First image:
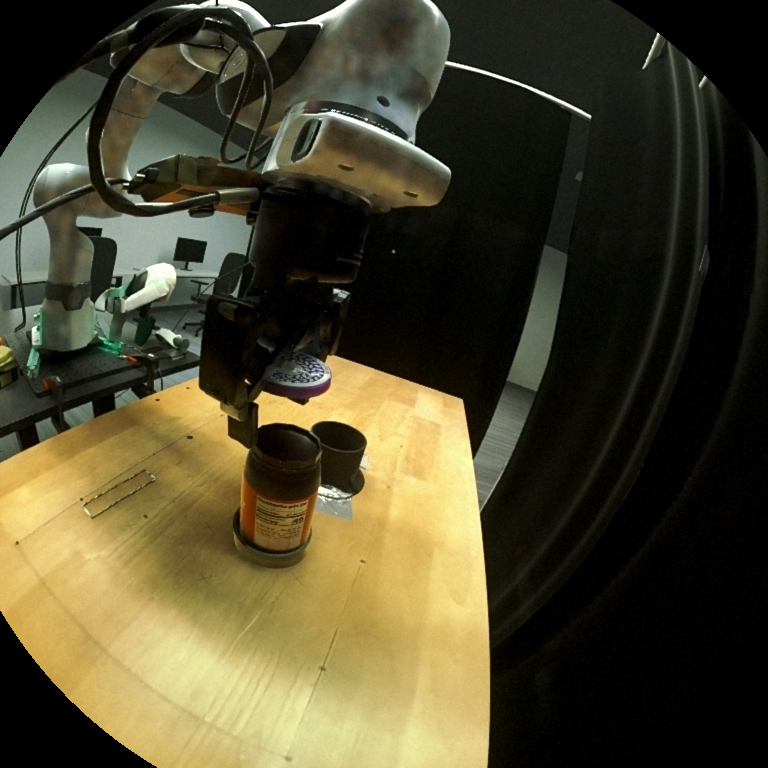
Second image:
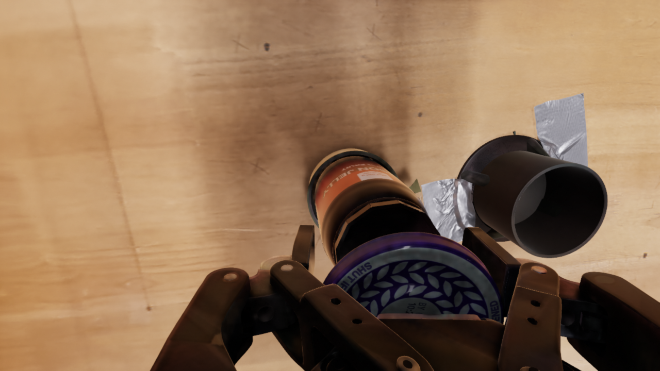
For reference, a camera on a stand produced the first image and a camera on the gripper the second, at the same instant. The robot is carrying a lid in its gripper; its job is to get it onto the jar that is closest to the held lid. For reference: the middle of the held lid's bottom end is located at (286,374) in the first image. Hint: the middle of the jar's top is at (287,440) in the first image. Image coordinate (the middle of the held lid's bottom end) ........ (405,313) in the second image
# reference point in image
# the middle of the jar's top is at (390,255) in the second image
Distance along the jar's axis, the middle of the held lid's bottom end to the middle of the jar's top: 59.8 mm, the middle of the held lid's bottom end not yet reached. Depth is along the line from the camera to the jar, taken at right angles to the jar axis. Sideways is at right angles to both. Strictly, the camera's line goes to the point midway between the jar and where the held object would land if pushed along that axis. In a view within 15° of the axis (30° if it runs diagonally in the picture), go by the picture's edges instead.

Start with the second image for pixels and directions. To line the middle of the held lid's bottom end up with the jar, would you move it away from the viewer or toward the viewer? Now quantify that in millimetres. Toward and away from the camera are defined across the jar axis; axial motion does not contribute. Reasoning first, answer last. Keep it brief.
The second image: leading end at (405,313), jar at (390,255)
The first image: leading end at (286,374), jar at (287,440)
Let g be the gap along the axis, d the offset away from the second image's camera, and s the offset to the right in the second image
s ≈ -6.5 mm
In the second image it looks 21.0 mm out along the axis: 0.5 g + 0.87 d + 0.03 s = 21.0
In the first image it looks 46.9 mm out along the axis: 0.85 g + 0.02 d + 0.53 s = 46.9
Solving: g = 59.5 mm, d = -9.8 mm
Answer: away, 9.8 mm
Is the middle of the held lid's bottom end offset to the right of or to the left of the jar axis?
left
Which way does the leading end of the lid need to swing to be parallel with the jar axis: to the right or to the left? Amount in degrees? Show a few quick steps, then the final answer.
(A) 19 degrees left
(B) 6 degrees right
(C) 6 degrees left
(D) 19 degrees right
Leading end at (405,313)
10 mm back along its center line: (412,332)
If it were straight, that would be at (414,331)
The difference has a component of 2.9 px to the left
At about 2.91 px/mm, that's 2.9 / 2.91 = 1.0 mm
Its rear end leans asin(1.0 / 10) = 6° that way, so its leading end points to the right
Answer: C
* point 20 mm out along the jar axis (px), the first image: (291,420)
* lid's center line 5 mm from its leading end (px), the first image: (287,368)
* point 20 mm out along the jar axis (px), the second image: (400,273)
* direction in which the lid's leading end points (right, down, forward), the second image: [0.00, -0.28, 0.96]
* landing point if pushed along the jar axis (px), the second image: (371,246)
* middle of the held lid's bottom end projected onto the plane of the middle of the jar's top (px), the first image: (275,442)
